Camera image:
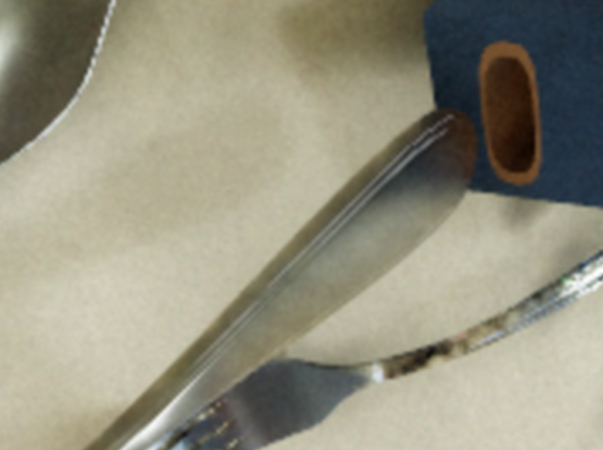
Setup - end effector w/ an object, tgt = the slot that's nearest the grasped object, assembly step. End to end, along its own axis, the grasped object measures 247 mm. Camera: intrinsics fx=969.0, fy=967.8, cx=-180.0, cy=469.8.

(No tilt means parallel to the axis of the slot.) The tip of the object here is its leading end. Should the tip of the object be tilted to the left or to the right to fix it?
The tip should be tilted to the left.
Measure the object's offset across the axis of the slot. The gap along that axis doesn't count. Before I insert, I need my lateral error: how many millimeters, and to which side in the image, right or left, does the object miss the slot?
3.0 mm, left
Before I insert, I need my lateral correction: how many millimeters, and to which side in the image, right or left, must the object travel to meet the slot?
3.0 mm, right
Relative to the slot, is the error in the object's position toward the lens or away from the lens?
Away from the lens
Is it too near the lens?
No
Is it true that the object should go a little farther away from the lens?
No
